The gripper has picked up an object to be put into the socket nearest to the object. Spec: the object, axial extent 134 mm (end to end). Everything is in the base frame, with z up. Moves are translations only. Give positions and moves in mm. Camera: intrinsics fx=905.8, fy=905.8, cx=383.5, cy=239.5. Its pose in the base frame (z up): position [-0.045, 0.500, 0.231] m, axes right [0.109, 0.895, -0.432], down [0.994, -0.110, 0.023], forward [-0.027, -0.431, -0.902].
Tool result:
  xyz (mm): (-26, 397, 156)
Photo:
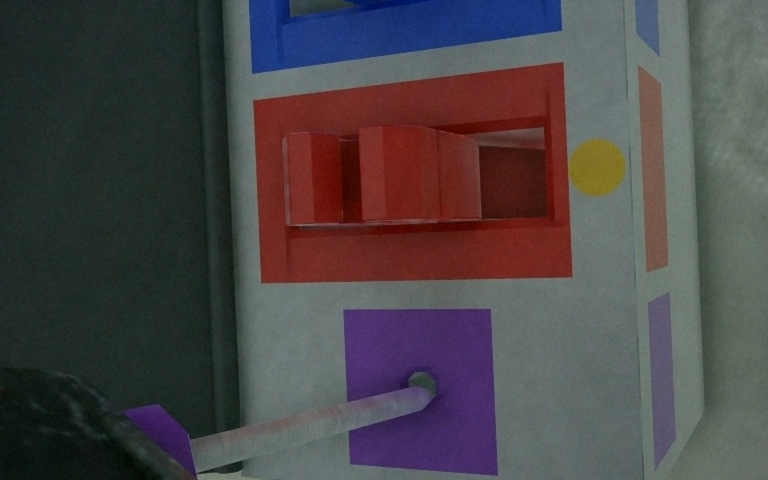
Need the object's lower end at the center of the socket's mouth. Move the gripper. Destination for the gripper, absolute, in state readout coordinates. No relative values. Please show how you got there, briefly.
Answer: Now at (-26, 397, 156)
Move by (-1, -3, -2)
x: -26 - 1 = -27
y: 397 - 3 = 394
z: 156 - 2 = 154
So: (-27, 394, 154)

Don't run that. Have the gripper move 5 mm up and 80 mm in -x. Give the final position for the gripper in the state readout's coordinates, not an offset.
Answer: (-106, 397, 161)
